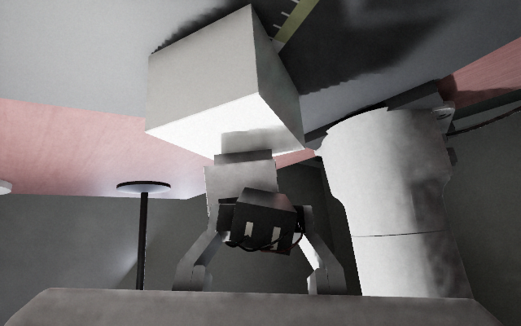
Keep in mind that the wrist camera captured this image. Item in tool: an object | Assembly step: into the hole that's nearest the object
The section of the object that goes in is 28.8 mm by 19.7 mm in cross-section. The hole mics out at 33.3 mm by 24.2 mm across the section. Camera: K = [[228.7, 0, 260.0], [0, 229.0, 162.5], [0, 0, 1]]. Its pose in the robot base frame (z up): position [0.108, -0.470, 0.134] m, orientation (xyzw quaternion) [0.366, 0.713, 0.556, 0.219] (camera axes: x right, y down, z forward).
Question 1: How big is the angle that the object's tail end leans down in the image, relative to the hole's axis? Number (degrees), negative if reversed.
1
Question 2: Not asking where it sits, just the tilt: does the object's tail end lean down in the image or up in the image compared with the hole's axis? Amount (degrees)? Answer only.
1 degree down
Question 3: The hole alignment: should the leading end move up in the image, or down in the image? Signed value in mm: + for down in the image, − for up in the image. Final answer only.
8
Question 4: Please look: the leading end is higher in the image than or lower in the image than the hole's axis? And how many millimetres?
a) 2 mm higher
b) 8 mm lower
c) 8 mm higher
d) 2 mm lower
c
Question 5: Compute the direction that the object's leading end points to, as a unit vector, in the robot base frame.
[0.71, 0.63, -0.30]
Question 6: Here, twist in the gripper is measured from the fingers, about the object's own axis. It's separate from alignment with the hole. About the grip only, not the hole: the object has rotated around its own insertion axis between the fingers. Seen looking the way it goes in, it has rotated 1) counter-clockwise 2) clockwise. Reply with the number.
2
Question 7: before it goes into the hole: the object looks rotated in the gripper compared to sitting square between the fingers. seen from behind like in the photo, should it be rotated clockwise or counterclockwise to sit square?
counterclockwise
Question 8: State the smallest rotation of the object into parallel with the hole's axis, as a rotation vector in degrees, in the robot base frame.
[1, -1, 0]
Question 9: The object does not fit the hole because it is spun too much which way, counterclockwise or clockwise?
clockwise
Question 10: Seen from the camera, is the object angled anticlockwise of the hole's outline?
No
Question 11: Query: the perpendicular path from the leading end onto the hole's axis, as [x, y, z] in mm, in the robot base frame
[11.3, -10.0, 6.0]
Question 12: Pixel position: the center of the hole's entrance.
(242, 213)
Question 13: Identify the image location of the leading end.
(262, 204)
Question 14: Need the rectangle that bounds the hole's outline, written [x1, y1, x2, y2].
[218, 194, 267, 232]
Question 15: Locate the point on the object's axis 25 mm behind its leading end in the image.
(262, 212)
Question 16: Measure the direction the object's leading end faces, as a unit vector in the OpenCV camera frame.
[0.01, -0.02, 1.00]
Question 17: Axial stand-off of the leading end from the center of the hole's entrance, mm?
Can't tell exactly when looking along the axis: probably 0 to 17 mm. A look from the side would help.
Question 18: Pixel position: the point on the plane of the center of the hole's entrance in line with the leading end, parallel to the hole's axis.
(262, 202)
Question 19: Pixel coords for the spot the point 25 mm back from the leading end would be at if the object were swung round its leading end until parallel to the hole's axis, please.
(262, 211)
